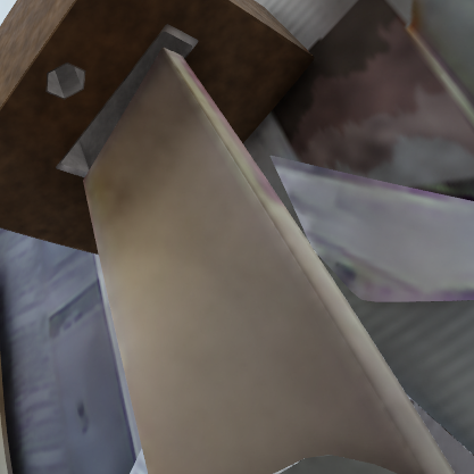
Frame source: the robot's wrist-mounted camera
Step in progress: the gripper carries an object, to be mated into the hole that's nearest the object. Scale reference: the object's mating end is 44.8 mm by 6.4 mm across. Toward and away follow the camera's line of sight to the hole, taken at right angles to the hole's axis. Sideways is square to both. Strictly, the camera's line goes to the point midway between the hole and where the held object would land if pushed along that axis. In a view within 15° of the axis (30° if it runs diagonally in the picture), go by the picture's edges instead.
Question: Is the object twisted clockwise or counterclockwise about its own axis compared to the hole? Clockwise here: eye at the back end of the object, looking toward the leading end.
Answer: Counterclockwise
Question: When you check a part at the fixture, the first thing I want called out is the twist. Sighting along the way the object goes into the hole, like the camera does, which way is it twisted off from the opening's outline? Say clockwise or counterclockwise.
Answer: counterclockwise
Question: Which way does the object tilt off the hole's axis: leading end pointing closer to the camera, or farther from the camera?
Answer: Farther
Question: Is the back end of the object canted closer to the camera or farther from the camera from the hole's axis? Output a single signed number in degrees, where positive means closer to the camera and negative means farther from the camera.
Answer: 11
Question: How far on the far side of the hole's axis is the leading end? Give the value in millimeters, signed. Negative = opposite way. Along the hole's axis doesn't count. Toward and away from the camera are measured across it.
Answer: 2.2
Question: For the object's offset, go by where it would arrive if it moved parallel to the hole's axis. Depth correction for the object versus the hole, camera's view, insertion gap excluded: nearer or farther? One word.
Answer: nearer
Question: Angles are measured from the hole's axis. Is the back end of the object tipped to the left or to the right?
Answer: left
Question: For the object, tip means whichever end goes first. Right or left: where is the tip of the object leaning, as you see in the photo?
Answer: right
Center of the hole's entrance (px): (124, 107)
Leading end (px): (130, 118)
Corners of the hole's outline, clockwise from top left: (163, 29), (193, 46), (90, 174), (60, 163)
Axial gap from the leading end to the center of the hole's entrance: 2.9 mm
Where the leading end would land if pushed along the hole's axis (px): (127, 112)
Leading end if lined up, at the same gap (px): (127, 113)
